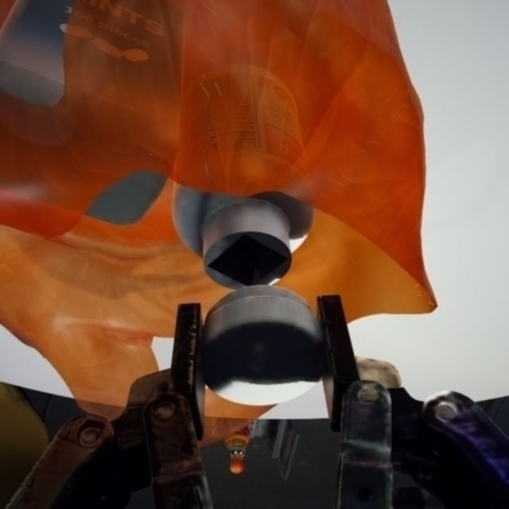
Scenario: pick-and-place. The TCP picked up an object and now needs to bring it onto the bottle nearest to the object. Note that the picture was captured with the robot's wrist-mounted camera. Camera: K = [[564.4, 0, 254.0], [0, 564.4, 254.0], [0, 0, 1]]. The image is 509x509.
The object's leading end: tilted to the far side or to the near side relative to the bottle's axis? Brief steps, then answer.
Leading end at x=259, y=326
10 mm back along its center line: x=261, y=349
If it were straight, that would be at x=261, y=352
The difference has a component of 2.8 px to the near side
At about 1.73 px/mm, that's 2.8 / 1.73 = 1.6 mm
Its back end leans asin(1.6 / 10) = 9° that way, so its leading end points to the far side
Answer: far side
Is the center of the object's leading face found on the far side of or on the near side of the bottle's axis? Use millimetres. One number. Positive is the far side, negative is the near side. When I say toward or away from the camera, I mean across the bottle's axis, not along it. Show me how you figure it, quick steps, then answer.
Leading end at x=259, y=326, bottle at x=247, y=262
Gap along the axis ≈ 28.0 mm
Pushed straight on, it lands at x=254, y=262
Its miss has a component of 0.5 px to the far side
Scale that way ≈ 1.83 px/mm
Offset = 0.5 / 1.83 = 0.3 mm
Answer: 0.3
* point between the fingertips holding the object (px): x=259, y=319
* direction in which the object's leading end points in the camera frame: [-0.05, -0.62, 0.78]
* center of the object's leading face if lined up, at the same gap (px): x=252, y=326
